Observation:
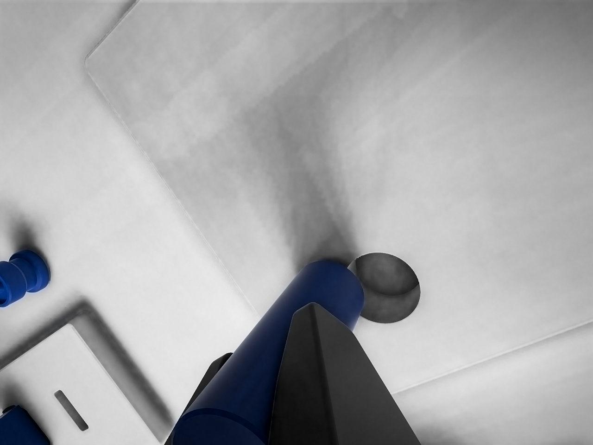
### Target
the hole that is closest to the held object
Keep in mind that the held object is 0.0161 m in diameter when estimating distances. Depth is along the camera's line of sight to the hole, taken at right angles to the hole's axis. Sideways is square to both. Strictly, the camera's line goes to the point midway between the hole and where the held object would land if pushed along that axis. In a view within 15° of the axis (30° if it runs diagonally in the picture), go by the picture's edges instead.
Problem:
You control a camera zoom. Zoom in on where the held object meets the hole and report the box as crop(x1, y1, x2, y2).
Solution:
crop(190, 95, 540, 445)
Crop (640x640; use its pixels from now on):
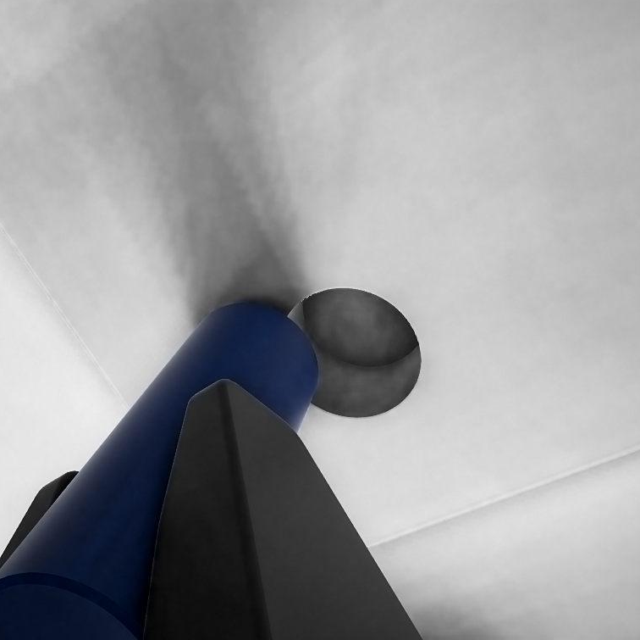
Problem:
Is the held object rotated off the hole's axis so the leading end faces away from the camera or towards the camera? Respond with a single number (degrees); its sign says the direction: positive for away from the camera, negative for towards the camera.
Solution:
0
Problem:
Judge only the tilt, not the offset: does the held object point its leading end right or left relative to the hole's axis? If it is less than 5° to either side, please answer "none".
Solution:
none
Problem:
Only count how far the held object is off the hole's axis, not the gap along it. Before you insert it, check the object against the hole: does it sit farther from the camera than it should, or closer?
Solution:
Farther
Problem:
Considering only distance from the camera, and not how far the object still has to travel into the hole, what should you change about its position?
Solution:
Move it closer to the camera
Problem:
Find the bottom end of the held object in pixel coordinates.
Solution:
(253, 363)
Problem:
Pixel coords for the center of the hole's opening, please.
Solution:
(347, 354)
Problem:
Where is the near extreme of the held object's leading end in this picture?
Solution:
(277, 308)
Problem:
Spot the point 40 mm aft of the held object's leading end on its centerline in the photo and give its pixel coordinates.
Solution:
(119, 584)
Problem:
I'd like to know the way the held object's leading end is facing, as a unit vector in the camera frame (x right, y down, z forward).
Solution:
[0.33, -0.30, 0.90]
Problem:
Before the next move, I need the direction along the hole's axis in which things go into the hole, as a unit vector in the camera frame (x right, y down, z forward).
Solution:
[0.32, -0.31, 0.90]
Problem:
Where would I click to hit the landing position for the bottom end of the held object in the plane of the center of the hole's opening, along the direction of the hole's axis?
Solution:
(259, 352)
